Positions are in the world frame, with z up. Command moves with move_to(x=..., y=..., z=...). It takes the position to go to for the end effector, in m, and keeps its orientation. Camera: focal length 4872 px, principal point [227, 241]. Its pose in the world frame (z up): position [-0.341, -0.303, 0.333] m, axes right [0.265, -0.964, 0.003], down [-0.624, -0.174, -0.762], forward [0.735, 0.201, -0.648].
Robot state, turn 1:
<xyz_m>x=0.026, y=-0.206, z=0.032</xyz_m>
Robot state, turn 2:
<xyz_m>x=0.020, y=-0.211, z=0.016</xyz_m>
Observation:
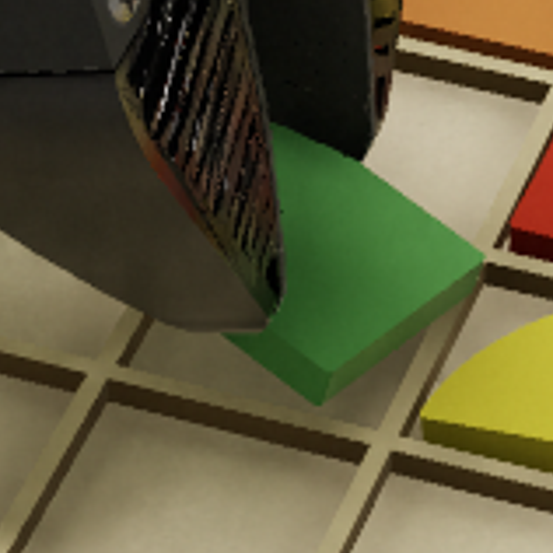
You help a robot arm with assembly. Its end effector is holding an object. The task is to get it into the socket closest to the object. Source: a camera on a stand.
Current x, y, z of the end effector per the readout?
x=0.020, y=-0.211, z=0.016
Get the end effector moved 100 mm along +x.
move_to(x=0.120, y=-0.211, z=0.016)
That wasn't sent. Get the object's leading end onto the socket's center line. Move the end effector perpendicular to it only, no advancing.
move_to(x=0.020, y=-0.210, z=0.016)
